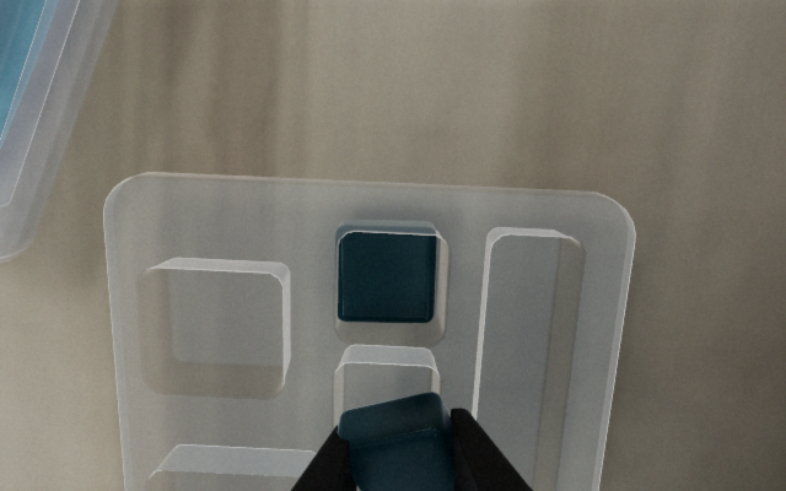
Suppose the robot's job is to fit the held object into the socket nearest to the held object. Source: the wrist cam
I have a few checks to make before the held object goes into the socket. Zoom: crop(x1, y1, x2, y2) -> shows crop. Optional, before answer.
crop(250, 221, 520, 491)
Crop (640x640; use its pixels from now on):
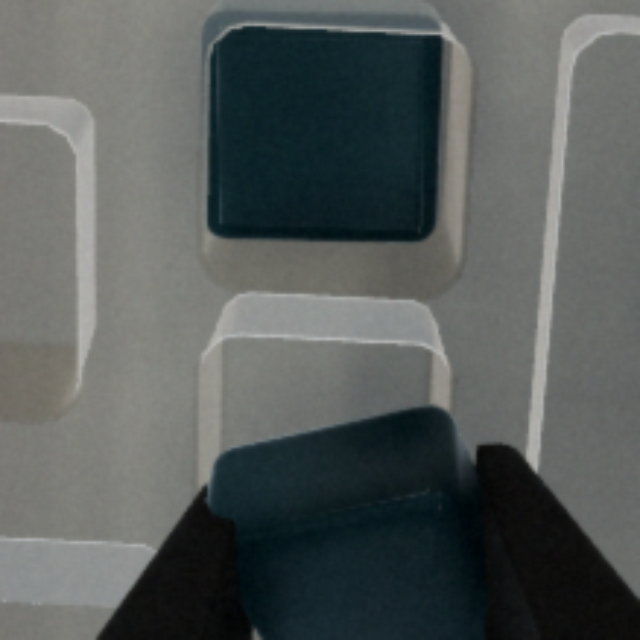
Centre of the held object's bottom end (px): (365, 496)
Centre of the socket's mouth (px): (321, 462)
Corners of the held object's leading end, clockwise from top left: (207, 442), (446, 388), (515, 548), (294, 592)
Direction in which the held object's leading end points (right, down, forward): [0.03, -0.53, 0.85]
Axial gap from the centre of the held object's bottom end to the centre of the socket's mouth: 6.3 mm
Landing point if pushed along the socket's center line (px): (365, 457)
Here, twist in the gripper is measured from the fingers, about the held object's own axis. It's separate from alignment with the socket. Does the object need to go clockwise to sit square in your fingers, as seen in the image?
Yes
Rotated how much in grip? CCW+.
+18°
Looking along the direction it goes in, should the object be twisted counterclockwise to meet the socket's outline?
No.
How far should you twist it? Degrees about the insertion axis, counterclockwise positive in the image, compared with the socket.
-21
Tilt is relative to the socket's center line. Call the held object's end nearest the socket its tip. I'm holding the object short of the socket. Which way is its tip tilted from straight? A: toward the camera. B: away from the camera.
A
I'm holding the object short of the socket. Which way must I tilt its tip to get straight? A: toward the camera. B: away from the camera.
B
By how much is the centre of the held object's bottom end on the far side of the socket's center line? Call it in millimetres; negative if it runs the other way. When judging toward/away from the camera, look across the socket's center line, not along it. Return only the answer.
-0.6
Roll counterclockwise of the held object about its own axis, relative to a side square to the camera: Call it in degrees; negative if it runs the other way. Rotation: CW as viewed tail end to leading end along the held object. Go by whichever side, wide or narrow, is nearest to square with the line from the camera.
19
